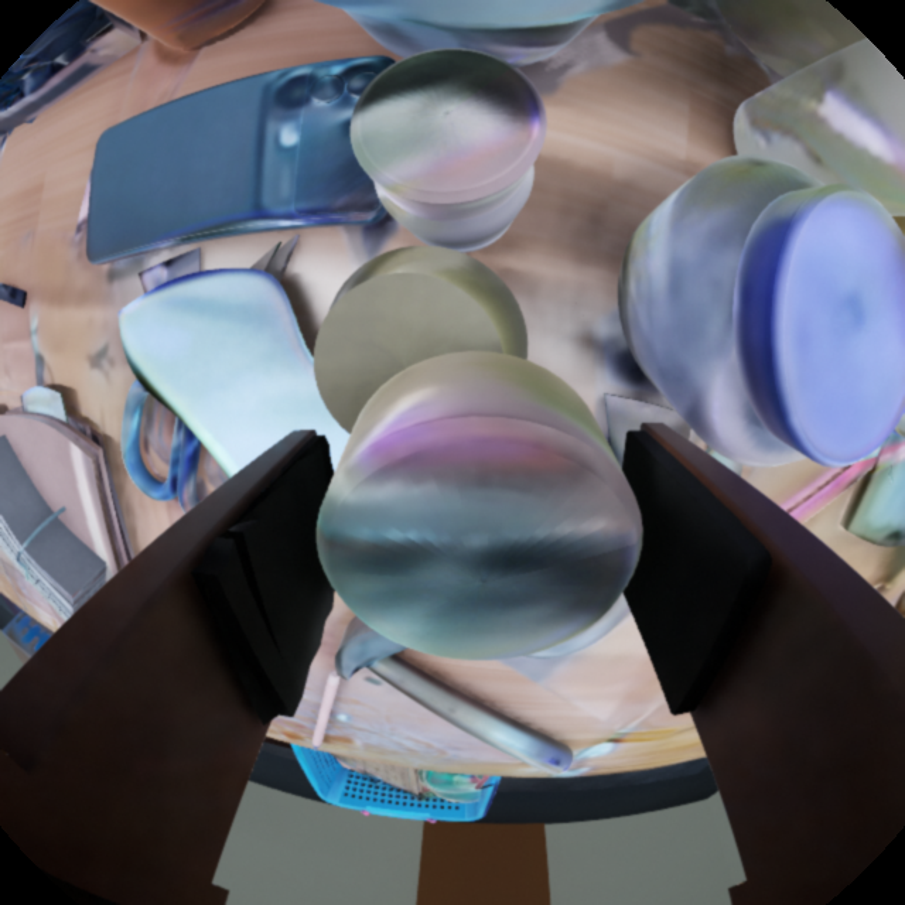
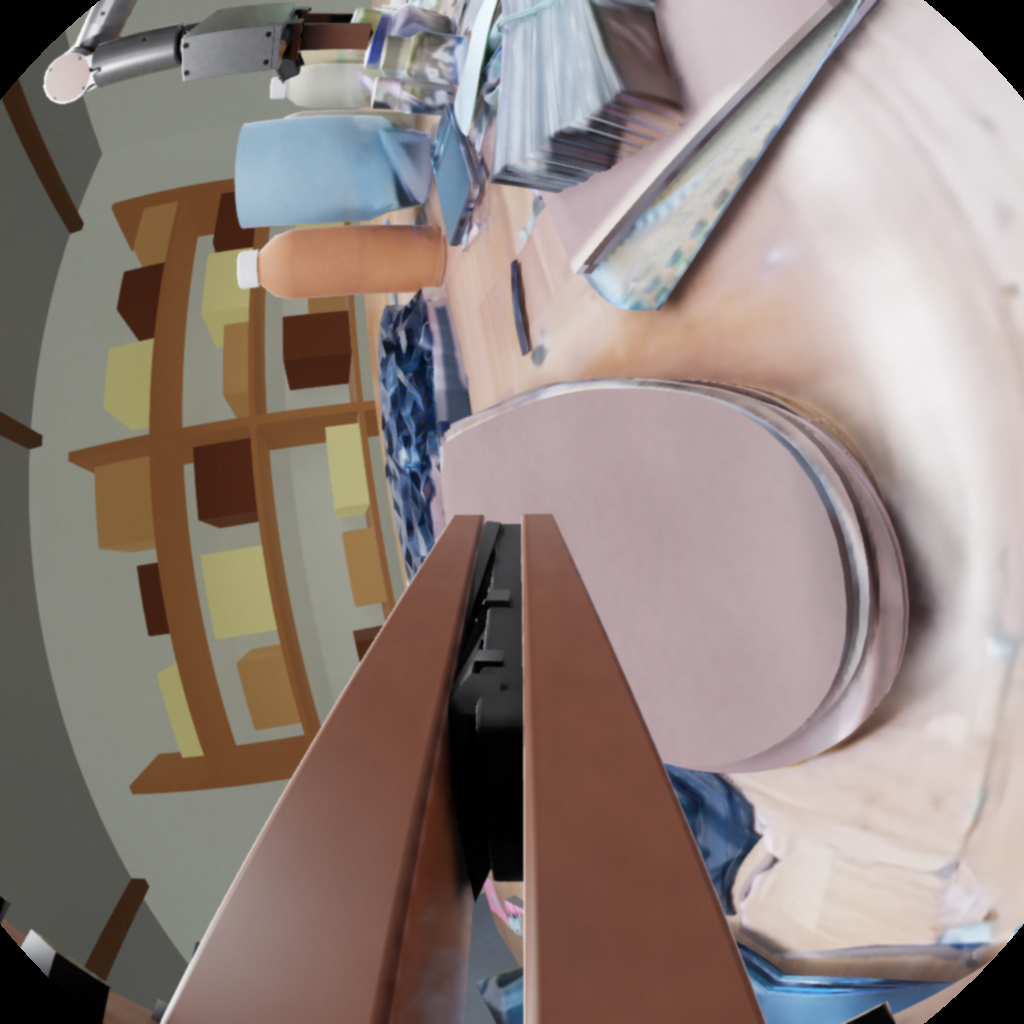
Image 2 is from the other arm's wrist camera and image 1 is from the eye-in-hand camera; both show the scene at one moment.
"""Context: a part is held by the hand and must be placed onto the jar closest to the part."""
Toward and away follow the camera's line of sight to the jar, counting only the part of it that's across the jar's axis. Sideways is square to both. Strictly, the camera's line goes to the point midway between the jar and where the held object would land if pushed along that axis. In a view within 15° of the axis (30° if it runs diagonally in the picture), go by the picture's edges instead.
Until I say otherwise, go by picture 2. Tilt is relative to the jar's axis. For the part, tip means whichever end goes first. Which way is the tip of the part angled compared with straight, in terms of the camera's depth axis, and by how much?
Away from the camera, 2°

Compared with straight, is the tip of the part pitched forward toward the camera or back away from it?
The tip is pitched back away from the camera.

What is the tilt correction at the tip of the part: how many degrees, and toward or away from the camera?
2° toward the camera

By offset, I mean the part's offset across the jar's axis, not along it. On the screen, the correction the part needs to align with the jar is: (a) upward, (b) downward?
(b) downward

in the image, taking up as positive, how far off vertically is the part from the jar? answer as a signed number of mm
+21.3 mm

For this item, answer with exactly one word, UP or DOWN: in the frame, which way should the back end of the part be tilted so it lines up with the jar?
DOWN

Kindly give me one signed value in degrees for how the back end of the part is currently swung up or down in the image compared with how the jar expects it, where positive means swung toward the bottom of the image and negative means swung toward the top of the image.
-10°
